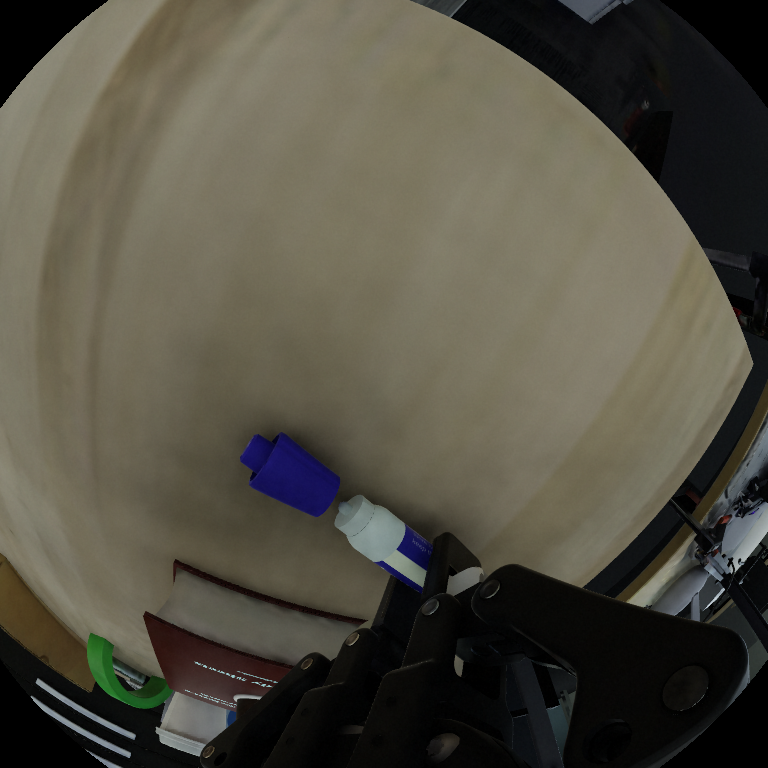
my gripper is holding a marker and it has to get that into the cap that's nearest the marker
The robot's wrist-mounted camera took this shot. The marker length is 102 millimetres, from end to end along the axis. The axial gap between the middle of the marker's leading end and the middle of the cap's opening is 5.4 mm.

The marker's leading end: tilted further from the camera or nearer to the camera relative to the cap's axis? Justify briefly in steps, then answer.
Leading end at (339, 503)
30 mm back along its center line: (403, 553)
If it were straight, that would be at (409, 540)
The difference has a component of 2.5 px nearer to the camera
At about 1.64 px/mm, that's 2.5 / 1.64 = 1.5 mm
Its rear end leans asin(1.5 / 30) = 3° that way, so its leading end points further from the camera
So: Further

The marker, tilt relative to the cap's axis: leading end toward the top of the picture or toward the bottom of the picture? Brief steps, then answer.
Leading end at (339, 503)
30 mm back along its center line: (403, 553)
If it were straight, that would be at (409, 540)
The difference has a component of 13.9 px toward the bottom of the picture
At about 2.77 px/mm, that's 13.9 / 2.77 = 5.0 mm
Its rear end leans asin(5.0 / 30) = 10° that way, so its leading end points toward the top of the picture
So: Up

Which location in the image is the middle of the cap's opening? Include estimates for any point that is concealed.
(325, 495)

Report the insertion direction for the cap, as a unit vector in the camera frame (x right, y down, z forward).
[-0.76, -0.58, -0.29]

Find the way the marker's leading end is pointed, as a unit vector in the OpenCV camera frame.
[-0.69, -0.70, -0.18]

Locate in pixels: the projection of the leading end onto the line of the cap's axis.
(340, 504)

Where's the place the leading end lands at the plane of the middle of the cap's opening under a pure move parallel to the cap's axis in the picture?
(325, 495)
